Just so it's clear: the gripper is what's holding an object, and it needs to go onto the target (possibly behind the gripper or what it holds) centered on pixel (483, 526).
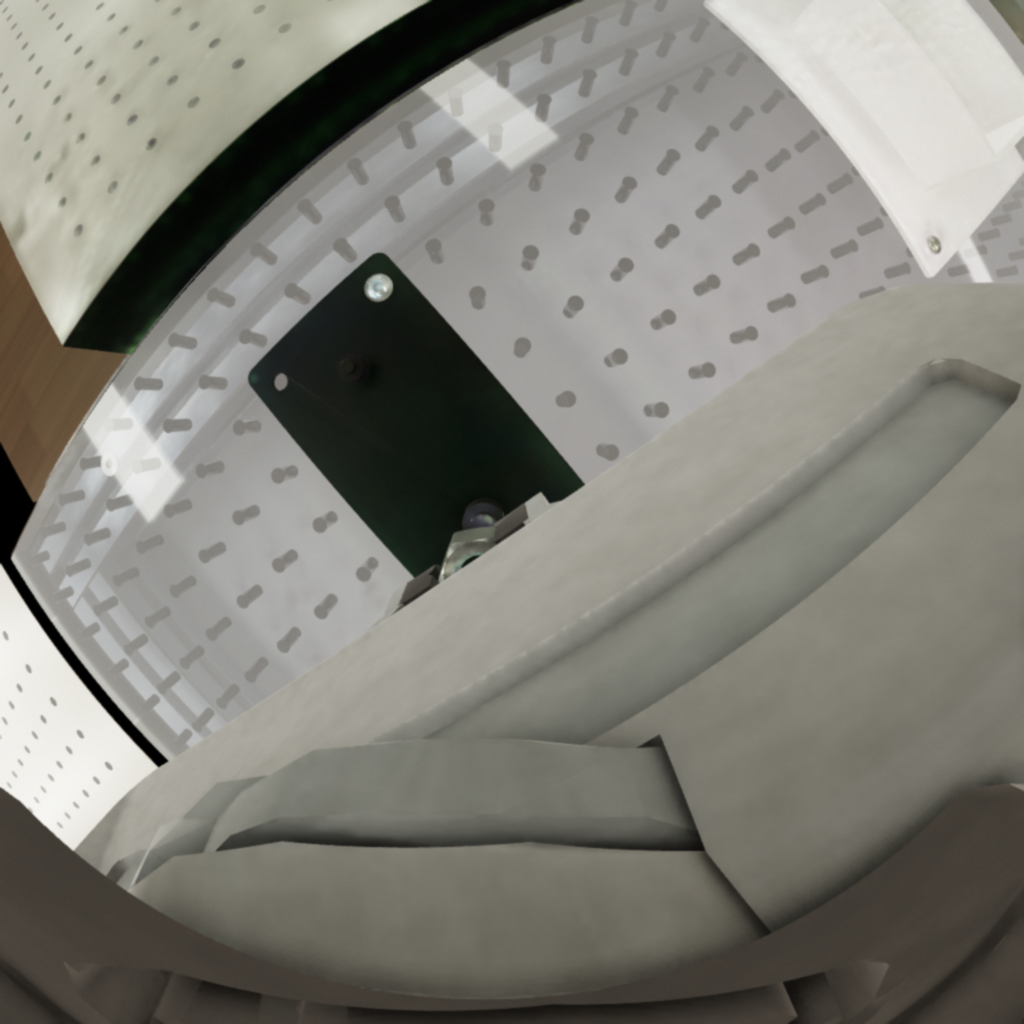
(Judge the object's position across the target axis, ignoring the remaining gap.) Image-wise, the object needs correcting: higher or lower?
Higher
